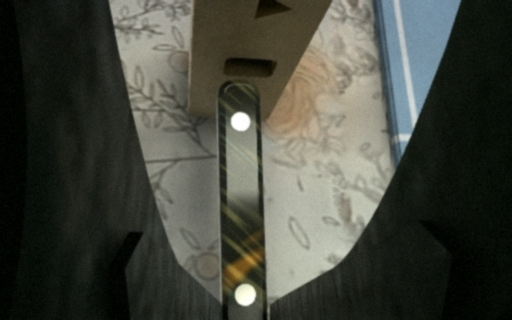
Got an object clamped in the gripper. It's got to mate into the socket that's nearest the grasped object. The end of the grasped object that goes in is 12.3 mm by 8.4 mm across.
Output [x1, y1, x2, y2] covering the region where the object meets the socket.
[140, 20, 390, 270]
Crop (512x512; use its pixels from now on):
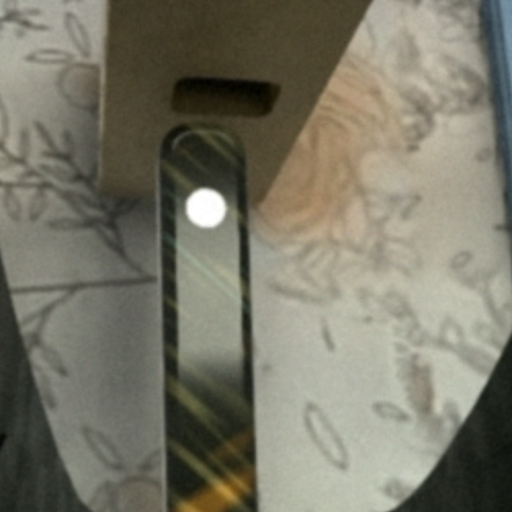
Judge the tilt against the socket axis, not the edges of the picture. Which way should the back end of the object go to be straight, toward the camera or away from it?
Toward the camera, by 4°.
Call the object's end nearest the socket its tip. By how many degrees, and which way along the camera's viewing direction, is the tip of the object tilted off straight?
4° toward the camera
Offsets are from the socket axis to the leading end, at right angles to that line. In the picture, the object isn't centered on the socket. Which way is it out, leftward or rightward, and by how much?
Leftward, 3.6 mm
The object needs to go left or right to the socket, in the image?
Right
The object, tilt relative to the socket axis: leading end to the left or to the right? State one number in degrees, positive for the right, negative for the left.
-1
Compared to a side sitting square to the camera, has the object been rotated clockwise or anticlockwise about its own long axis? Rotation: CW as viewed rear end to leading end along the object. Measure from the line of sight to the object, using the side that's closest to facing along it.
clockwise
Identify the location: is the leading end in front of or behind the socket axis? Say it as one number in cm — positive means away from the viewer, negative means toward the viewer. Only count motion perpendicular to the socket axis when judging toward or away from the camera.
0.26
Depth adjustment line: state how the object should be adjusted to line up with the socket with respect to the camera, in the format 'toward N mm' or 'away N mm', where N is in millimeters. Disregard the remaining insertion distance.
toward 2.6 mm
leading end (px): (200, 129)
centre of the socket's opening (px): (224, 98)
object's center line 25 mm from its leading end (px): (204, 300)
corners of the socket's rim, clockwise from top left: (176, 75), (284, 82), (268, 118), (168, 113)
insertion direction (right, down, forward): [-0.03, -0.96, 0.27]
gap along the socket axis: 0.35 cm
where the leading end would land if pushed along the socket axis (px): (199, 107)
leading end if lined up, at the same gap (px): (225, 120)
